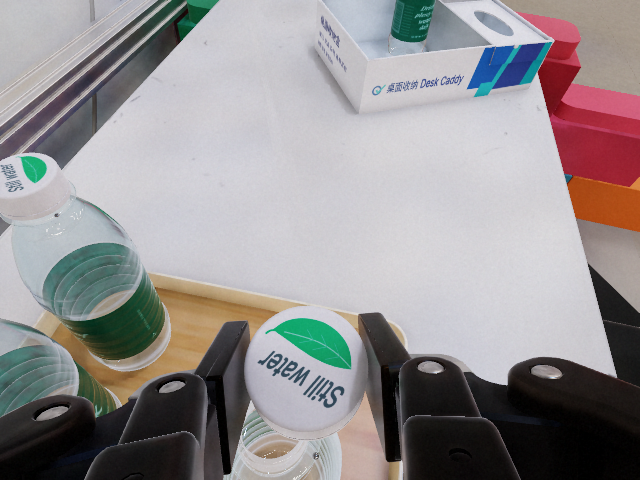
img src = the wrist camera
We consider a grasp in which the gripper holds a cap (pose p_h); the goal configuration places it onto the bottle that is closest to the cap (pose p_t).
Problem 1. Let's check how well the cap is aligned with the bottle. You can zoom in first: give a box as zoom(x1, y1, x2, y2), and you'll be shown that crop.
zoom(160, 240, 400, 480)
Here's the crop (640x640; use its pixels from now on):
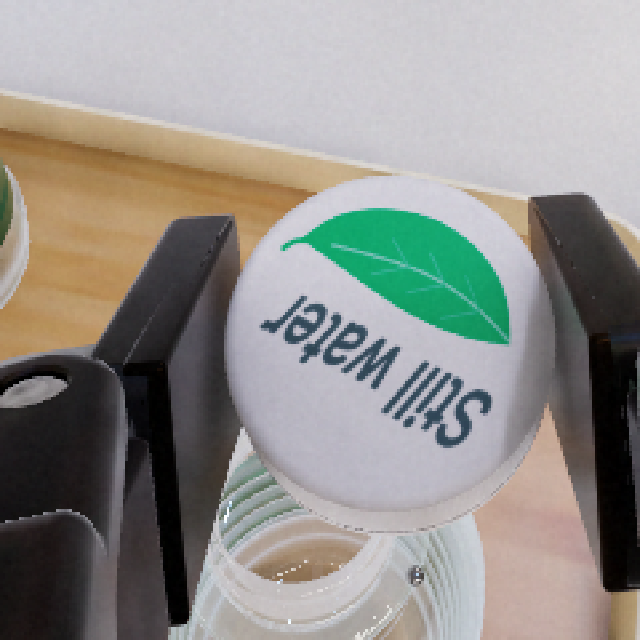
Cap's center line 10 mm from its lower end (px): (391, 341)
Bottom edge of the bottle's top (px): (288, 601)
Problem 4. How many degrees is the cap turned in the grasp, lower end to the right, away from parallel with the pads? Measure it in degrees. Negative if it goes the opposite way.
-0.9
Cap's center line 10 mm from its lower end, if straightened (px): (398, 331)
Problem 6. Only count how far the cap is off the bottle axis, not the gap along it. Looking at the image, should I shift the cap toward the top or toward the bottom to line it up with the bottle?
Shift it toward the bottom of the image.
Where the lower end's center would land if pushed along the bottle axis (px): (385, 434)
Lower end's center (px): (393, 365)
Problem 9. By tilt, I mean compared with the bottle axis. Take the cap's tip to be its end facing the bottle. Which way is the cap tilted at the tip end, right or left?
Right
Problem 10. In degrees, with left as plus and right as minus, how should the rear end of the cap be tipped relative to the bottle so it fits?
-3.8°
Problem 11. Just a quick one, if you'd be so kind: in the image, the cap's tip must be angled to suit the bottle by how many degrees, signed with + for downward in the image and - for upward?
+5.9°
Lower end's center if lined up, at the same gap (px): (290, 419)
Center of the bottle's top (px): (297, 482)
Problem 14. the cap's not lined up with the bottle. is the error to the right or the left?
to the right
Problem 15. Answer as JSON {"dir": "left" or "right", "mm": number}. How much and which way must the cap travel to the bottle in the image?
{"dir": "left", "mm": 10.6}
